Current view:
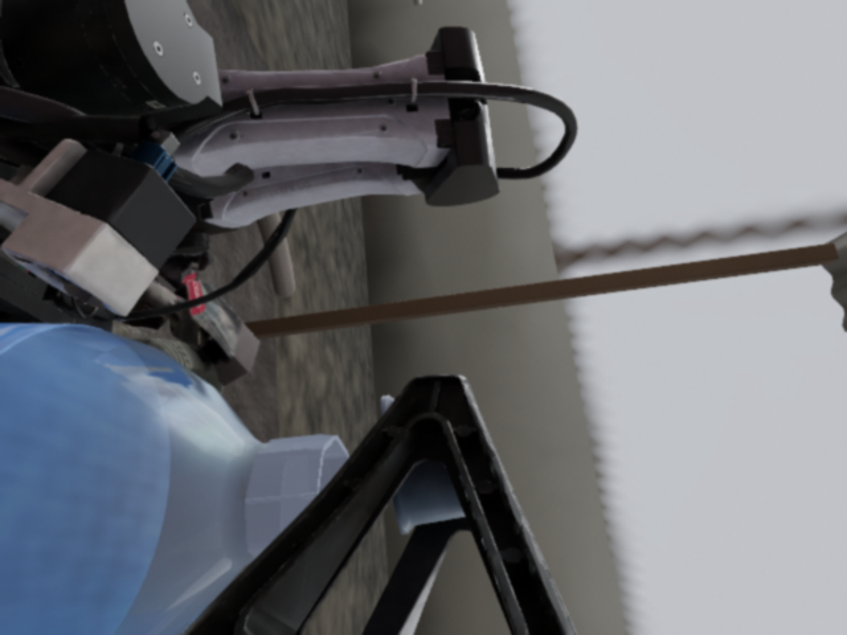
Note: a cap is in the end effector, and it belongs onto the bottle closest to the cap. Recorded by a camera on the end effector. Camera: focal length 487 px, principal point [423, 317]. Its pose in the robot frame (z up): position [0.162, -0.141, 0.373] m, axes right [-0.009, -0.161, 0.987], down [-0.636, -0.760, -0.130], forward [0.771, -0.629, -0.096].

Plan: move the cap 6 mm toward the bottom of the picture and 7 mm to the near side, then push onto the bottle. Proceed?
No. Swing the cap's rear end 4° toward the bottom of the picture and 6° to the near side, pivoting on its leading end. Then make that move, and slide it straight on.
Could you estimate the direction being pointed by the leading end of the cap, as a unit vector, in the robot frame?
[-0.12, 0.05, -0.99]
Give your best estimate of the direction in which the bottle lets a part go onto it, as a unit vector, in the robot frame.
[0.00, 0.00, -1.00]
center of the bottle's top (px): [338, 494]
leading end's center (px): [392, 463]
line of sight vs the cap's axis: 85°
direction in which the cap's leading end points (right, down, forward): [-0.99, 0.16, -0.03]
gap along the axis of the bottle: 12 mm
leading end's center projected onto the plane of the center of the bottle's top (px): [345, 467]
